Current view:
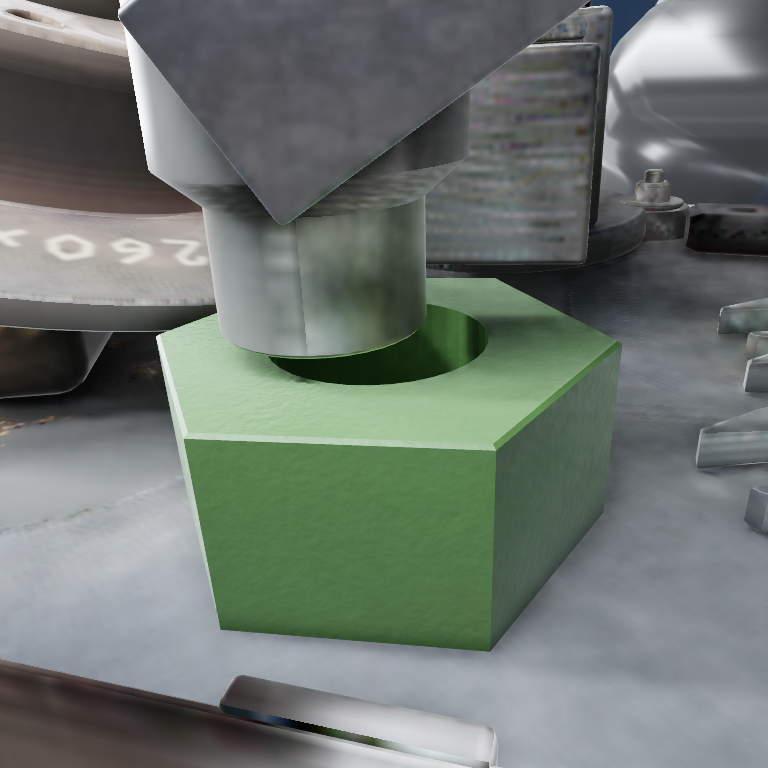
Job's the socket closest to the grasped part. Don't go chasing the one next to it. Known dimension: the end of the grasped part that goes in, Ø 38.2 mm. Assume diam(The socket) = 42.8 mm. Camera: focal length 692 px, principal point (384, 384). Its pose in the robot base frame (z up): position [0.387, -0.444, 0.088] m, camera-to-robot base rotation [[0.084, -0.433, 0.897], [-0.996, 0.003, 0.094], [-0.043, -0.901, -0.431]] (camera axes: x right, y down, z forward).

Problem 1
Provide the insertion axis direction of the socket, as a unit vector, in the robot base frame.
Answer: [0.00, 0.00, -1.00]
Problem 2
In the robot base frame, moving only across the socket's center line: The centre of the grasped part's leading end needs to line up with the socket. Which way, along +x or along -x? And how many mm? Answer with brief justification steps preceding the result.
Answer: Move right ≈ 9.8 mm, along [0.15, -0.99, 0.00]
Move farther from the camera ≈ 2.7 mm, along [0.99, 0.15, 0.00]
x: 9.8 × 0.15 + 2.7 × 0.99 = 4.1 mm
So: +x, 4.1 mm
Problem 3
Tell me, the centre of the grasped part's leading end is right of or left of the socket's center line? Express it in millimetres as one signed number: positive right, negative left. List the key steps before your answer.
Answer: Lower end at (324, 321), socket at (377, 337)
Gap along the axis ≈ 4.9 mm
Pushed straight in, it lands at (326, 346)
Its miss has a component of 51.1 px left
Scale that way ≈ 5.2 px/mm
Offset = 51.1 / 5.2 = 9.8 mm
So: -9.8
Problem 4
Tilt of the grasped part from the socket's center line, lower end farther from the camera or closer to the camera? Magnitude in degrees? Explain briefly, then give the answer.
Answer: Lower end at (324, 321)
20 mm back along its center line: (316, 213)
If it were straight, that would be at (315, 214)
The difference has a component of 0.5 px farther from the camera
At about 1.19 px/mm, that's 0.5 / 1.19 = 0.4 mm
Its back end leans asin(0.4 / 20) = 1° that way, so its lower end points closer to the camera
So: Closer, 1°
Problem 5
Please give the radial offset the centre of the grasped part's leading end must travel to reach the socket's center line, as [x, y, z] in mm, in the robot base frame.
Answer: [4.2, -9.3, 0.0]
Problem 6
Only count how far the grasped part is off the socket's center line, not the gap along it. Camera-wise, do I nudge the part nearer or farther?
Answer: farther
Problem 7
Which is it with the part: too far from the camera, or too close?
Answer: Too close to the camera, 2.7 mm.
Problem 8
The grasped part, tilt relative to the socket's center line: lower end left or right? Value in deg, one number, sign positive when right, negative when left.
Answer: 0
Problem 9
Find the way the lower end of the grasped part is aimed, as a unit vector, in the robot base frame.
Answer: [-0.02, 0.00, -1.00]
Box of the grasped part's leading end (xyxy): [220, 291, 425, 360]
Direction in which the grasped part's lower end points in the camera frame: [0.04, 0.91, 0.41]
